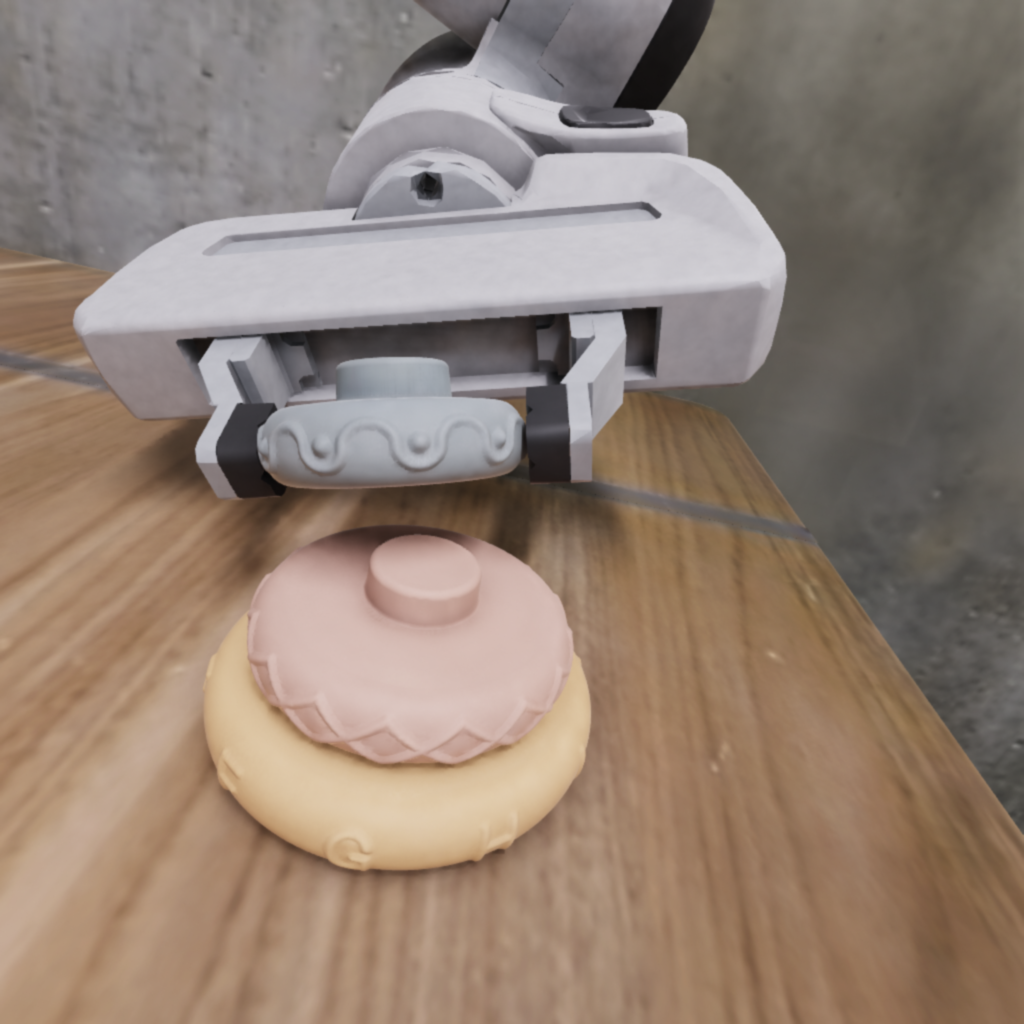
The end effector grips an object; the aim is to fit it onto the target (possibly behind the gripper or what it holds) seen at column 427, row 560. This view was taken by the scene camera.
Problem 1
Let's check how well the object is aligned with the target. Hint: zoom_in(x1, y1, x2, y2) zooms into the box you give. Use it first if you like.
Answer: zoom_in(170, 340, 490, 660)
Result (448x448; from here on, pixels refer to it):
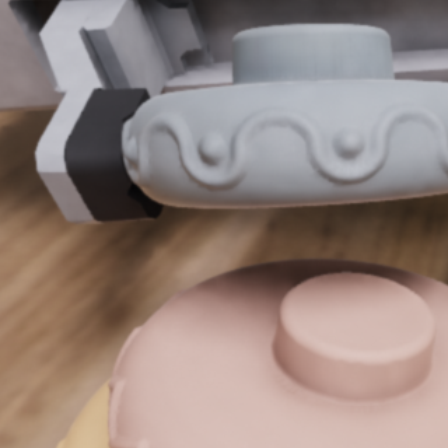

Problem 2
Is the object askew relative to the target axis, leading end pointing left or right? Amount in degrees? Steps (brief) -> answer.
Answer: Leading end at (322, 193)
20 mm back along its center line: (314, 74)
If it were straight, that would be at (336, 81)
The difference has a component of 25.1 px left
At about 6.25 px/mm, that's 25.1 / 6.25 = 4.0 mm
Its tail end leans asin(4.0 / 20) = 12° that way, so its leading end points right
=> Right, 12°

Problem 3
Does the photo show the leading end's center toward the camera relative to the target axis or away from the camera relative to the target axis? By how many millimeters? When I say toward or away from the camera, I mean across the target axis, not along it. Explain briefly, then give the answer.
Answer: Leading end at (322, 193), target at (360, 309)
Gap along the axis ≈ 13.0 mm
Pushed straight on, it lands at (314, 259)
Its miss has a component of 43.1 px away from the camera
Scale that way ≈ 3.06 px/mm
Offset = 43.1 / 3.06 = 14.1 mm
=> Away, 14.1 mm

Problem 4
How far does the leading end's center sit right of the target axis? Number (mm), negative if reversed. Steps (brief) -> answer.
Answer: Leading end at (322, 193), target at (360, 309)
Gap along the axis ≈ 13.0 mm
Pushed straight on, it lands at (314, 259)
Its miss has a component of 52.7 px left
Scale that way ≈ 5.94 px/mm
Offset = 52.7 / 5.94 = 8.9 mm
=> -8.9

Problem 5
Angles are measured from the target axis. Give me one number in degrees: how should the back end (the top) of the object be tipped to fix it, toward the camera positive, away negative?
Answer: +21°

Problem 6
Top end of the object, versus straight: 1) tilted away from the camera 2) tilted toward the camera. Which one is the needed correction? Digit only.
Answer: 2

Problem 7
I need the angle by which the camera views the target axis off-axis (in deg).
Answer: 57°

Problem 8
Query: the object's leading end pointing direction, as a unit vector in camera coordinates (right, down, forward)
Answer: [0.04, 0.99, 0.13]

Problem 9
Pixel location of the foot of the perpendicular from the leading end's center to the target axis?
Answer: (371, 240)
